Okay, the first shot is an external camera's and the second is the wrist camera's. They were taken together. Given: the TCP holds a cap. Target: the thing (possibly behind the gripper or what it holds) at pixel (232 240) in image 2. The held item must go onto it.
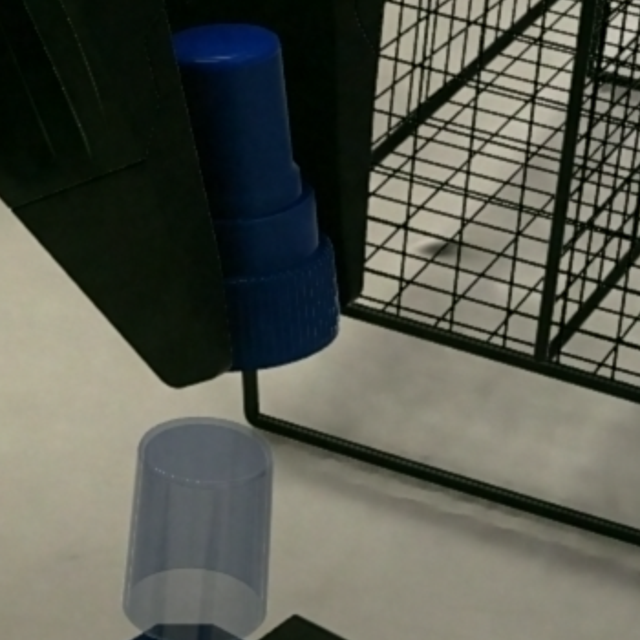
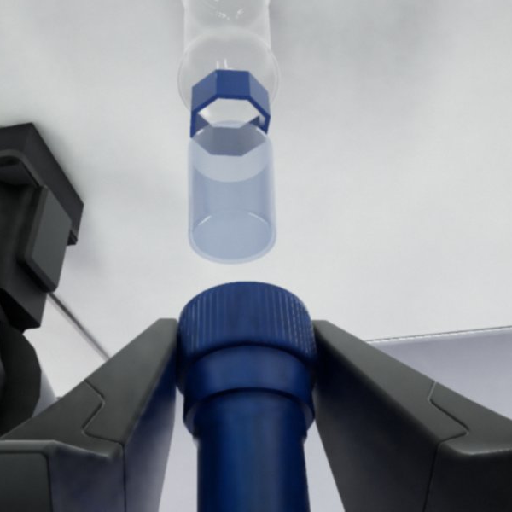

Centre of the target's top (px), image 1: (206, 448)
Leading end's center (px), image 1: (244, 336)
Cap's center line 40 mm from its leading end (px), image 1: (220, 74)
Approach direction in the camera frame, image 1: [-0.08, 0.86, 0.50]
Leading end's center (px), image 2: (244, 325)
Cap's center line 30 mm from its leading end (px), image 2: (251, 466)
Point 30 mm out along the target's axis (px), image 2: (235, 364)
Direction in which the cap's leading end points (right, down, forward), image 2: [-0.01, -0.67, 0.74]
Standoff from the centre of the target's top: 20 mm
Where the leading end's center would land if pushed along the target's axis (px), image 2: (241, 250)
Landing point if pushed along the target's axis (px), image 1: (235, 451)
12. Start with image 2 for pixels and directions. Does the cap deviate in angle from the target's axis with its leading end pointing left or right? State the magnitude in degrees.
0°
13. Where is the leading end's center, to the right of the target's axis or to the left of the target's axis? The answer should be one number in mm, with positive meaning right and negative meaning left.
2
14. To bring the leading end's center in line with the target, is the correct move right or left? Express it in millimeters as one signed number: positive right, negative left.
-2
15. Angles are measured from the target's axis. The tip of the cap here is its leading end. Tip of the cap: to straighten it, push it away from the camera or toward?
Toward
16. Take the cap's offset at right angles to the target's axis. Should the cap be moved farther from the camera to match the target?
No
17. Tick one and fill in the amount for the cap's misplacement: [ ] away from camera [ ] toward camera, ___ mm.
Away from camera, 4 mm
